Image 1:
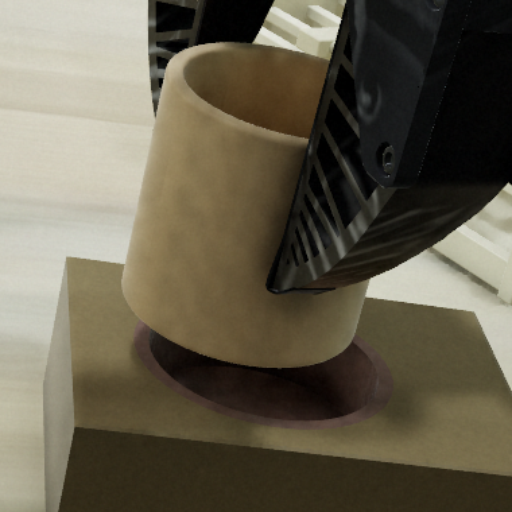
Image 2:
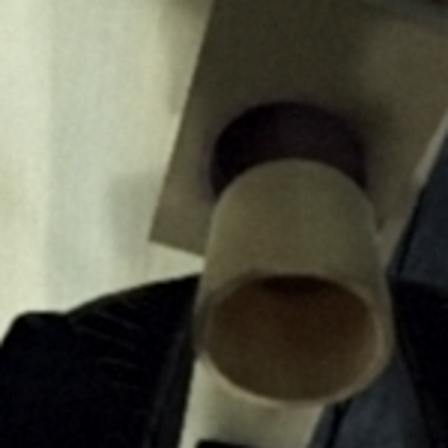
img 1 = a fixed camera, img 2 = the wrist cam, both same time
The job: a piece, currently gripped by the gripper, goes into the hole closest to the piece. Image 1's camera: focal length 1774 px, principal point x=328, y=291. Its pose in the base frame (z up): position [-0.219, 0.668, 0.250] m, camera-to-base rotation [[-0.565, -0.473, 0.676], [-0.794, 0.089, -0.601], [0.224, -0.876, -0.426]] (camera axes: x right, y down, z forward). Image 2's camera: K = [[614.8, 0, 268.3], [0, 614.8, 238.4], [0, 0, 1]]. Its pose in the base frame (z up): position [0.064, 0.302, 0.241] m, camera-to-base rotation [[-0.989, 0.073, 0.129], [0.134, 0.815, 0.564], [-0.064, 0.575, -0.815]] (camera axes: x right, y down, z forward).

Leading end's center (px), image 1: x=238, y=305
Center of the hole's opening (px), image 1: x=264, y=357
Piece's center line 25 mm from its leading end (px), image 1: x=261, y=214
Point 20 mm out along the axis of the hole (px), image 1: x=281, y=288
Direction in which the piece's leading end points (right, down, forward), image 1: [-0.23, 0.86, 0.45]
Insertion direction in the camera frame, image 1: [-0.22, 0.88, 0.43]
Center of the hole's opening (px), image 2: x=287, y=176
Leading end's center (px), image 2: x=293, y=230
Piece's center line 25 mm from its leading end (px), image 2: x=292, y=273
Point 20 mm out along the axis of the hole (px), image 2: x=285, y=204
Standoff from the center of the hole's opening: 17 mm
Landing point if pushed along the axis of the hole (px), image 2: x=294, y=205
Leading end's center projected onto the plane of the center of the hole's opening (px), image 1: x=224, y=365
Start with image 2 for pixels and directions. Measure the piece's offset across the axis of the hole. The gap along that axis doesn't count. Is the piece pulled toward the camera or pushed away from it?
pushed
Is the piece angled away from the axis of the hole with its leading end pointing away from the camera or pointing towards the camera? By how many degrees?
0°
